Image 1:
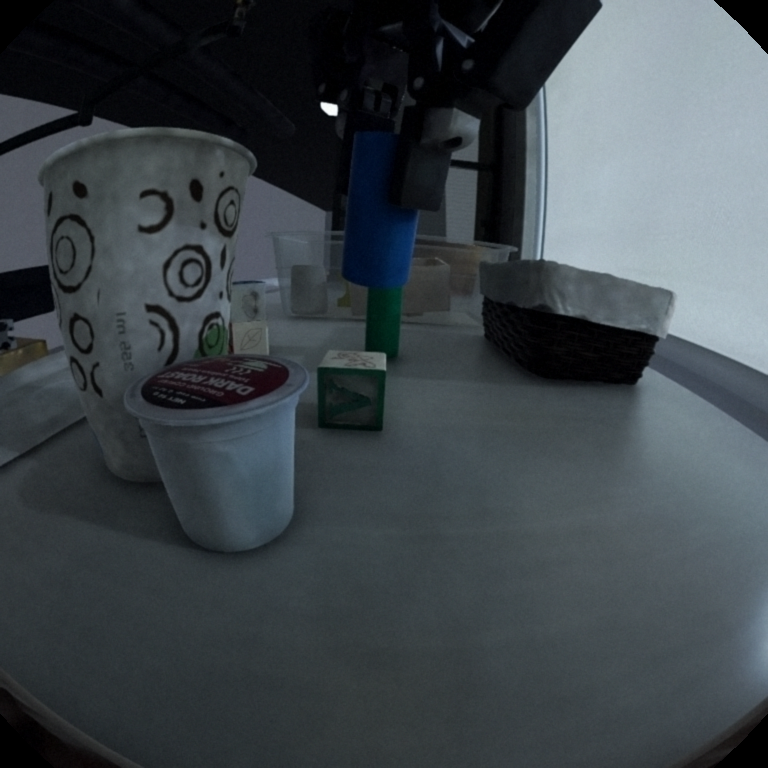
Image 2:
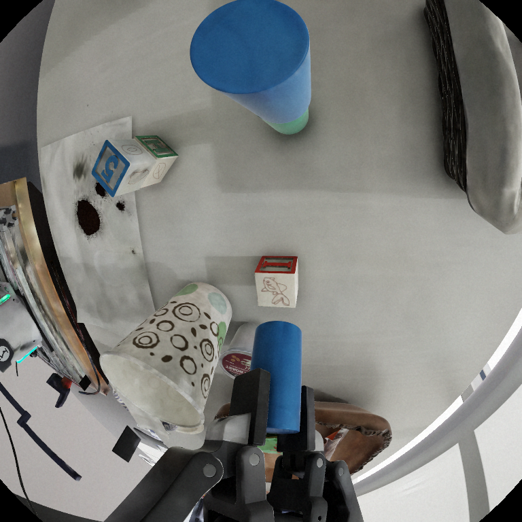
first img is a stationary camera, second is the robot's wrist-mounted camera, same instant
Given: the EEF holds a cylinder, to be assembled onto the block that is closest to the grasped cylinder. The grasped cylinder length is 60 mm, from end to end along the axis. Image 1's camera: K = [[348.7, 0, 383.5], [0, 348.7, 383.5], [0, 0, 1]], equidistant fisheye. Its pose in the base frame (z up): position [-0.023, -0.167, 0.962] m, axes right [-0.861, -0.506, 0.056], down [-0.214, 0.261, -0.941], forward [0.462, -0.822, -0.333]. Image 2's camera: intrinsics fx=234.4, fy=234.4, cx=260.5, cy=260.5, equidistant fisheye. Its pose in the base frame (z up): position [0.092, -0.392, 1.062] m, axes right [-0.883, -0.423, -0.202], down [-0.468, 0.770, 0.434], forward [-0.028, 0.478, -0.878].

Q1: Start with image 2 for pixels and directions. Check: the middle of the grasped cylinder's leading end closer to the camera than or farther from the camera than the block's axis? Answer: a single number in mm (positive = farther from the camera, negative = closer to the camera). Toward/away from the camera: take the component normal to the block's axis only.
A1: 4
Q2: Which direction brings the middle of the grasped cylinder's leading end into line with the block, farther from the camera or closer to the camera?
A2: closer
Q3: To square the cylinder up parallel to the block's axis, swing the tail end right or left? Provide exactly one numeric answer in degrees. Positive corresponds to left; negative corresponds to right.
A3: 7
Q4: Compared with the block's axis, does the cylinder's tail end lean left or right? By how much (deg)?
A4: right, 7 degrees
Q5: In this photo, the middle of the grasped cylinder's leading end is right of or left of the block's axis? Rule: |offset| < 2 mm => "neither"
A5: right
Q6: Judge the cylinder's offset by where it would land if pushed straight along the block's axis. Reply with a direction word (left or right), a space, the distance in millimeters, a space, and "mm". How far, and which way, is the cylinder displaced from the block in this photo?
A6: right 9 mm
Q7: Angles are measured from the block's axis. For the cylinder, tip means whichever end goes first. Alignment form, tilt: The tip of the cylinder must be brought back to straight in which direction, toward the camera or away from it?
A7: The tip must be brought back 15° away from the camera.
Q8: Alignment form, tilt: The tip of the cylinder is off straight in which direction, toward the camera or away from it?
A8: The tip is off straight by 15° toward the camera.
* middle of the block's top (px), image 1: (354, 358)
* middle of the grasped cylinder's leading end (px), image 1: (374, 276)
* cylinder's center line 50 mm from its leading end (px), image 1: (388, 160)
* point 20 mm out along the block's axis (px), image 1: (355, 316)
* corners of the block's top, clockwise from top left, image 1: (327, 349), (386, 352), (386, 370), (316, 366)
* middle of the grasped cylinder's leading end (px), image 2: (278, 333)
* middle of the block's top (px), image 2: (275, 290)
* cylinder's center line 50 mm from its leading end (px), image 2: (271, 412)
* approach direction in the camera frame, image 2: [0.20, -0.43, 0.88]
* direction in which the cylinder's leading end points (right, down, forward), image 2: [0.11, -0.67, 0.73]
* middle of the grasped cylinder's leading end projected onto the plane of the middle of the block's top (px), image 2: (285, 297)
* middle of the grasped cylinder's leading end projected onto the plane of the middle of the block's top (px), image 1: (370, 363)
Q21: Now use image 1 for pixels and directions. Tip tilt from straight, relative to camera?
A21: 17° away from the camera.
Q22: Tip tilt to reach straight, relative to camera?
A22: 17° toward the camera.
